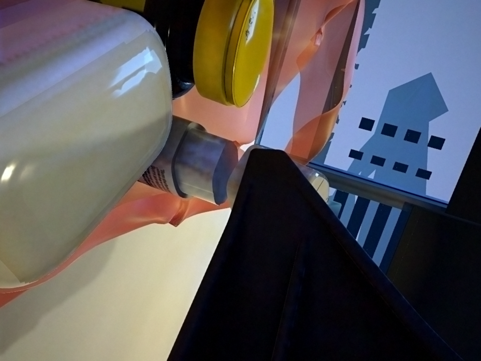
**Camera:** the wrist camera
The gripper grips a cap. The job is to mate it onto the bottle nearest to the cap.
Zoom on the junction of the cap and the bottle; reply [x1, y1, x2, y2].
[150, 110, 290, 250]
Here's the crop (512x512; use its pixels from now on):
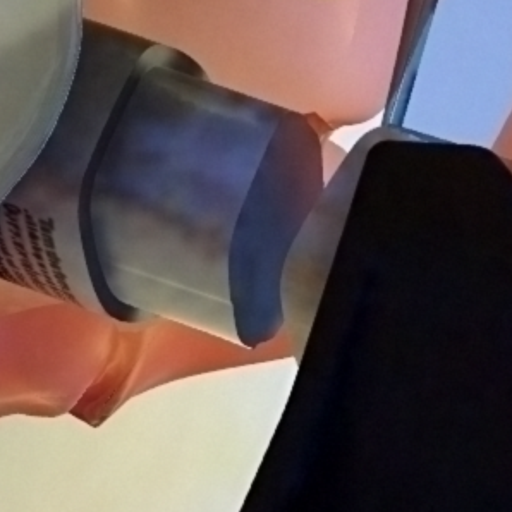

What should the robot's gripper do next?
Tilt the cap's tail end 6.1° toward the top of the picture and 16.9° away from the viewer, pivoting on its leading end. Shift the cap 0.6 mm toward the top of the picture and 2.0 mm toward the viewer. Then push it straight on.
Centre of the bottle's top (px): [280, 237]
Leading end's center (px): [383, 278]
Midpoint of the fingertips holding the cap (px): [479, 239]
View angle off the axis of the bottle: 77.0°
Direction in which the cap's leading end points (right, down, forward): [-0.80, -0.39, 0.46]
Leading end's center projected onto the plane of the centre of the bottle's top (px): [282, 244]
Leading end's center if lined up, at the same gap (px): [383, 273]
